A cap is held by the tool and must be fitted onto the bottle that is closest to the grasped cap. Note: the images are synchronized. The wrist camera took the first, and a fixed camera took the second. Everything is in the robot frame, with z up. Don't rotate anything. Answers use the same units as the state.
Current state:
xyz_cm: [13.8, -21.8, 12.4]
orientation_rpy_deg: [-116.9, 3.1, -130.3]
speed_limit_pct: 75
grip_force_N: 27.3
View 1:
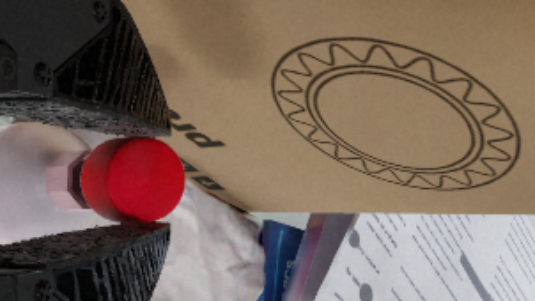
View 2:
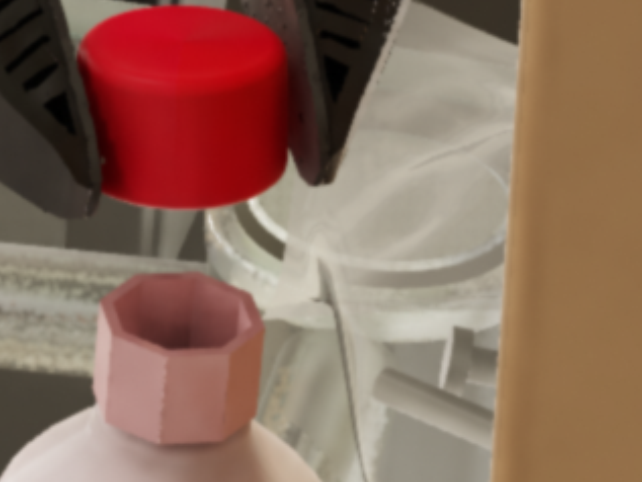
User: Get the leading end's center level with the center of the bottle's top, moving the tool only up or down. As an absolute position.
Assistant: [13.8, -21.8, 10.7]
